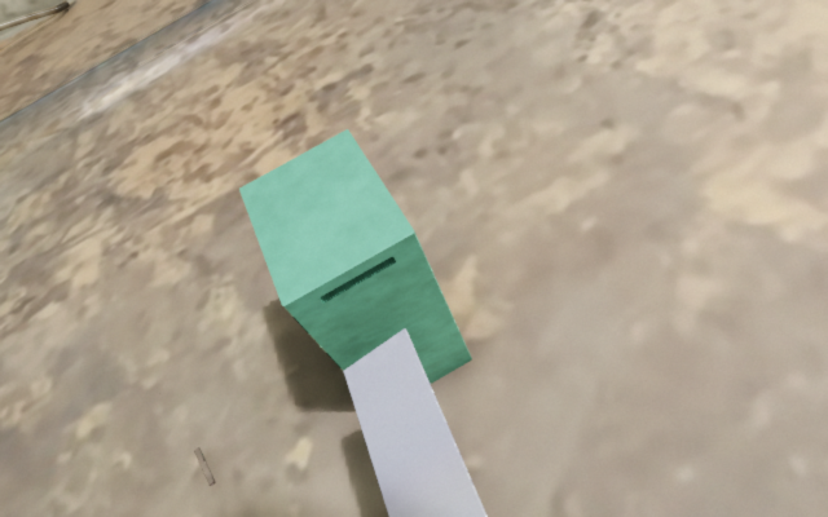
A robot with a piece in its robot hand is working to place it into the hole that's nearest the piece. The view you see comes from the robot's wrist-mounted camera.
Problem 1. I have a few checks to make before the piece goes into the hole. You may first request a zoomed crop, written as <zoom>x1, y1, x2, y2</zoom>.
<zoom>230, 200, 540, 510</zoom>
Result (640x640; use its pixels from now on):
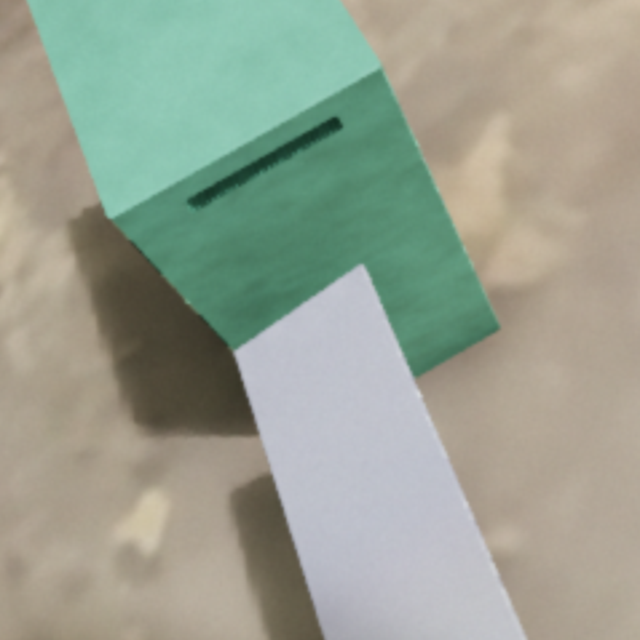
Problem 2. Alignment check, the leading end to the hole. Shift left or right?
right
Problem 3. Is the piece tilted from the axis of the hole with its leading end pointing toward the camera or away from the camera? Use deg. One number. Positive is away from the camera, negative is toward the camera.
+2
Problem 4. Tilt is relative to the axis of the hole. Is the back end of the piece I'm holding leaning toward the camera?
Yes.
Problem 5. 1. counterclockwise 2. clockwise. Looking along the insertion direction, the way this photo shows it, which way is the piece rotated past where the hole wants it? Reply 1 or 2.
1
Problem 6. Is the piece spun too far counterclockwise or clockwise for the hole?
Counterclockwise
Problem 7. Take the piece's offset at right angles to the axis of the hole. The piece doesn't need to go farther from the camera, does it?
No, it doesn't.
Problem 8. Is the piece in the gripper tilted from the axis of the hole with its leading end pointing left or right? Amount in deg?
right, 4 degrees
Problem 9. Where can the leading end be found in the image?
x=298, y=309
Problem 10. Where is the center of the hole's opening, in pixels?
x=263, y=164
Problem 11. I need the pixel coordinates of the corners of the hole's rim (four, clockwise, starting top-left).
x=181, y=202, x=336, y=114, x=343, y=128, x=191, y=214
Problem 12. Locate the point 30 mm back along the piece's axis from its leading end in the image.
x=381, y=534
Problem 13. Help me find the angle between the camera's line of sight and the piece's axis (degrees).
56 degrees
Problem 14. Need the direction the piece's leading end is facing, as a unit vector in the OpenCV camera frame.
[-0.34, -0.68, 0.65]
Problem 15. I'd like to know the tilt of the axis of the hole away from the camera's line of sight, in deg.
51 degrees
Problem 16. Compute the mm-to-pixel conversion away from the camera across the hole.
5.1
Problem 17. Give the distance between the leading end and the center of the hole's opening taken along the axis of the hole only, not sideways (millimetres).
14.5 mm
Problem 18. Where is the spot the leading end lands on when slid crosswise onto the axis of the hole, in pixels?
x=307, y=251
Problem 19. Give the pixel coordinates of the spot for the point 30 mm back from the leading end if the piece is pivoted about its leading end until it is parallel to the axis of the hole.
x=403, y=527
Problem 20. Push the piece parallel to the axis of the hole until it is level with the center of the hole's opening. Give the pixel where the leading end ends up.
x=257, y=224
